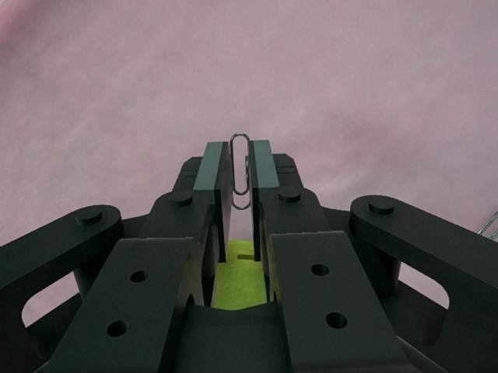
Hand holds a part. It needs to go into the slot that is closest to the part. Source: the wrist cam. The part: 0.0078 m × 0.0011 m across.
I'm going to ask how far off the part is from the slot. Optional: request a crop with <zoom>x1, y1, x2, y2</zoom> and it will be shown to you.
<zoom>140, 150, 330, 340</zoom>
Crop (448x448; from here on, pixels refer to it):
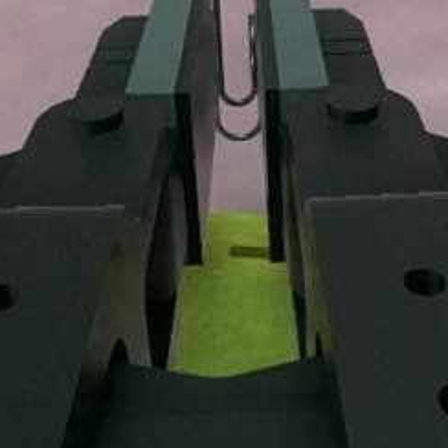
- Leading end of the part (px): [240, 141]
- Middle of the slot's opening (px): [259, 252]
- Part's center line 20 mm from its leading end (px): [234, 16]
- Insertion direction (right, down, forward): [0.03, 0.90, 0.44]
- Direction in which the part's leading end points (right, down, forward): [0.03, 0.92, 0.39]
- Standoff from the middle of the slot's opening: 1.60 cm
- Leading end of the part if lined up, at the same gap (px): [256, 163]
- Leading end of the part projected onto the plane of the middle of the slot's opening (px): [244, 227]
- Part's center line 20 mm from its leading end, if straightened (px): [234, 18]
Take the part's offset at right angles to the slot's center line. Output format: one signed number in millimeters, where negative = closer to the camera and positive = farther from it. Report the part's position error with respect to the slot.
6.7
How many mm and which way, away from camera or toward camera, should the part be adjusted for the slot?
6.7 mm toward the camera.
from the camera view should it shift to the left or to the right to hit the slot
to the right
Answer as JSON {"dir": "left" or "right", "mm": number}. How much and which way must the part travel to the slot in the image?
{"dir": "right", "mm": 2.3}
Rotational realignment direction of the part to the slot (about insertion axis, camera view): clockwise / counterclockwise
clockwise
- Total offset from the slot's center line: 0.71 cm
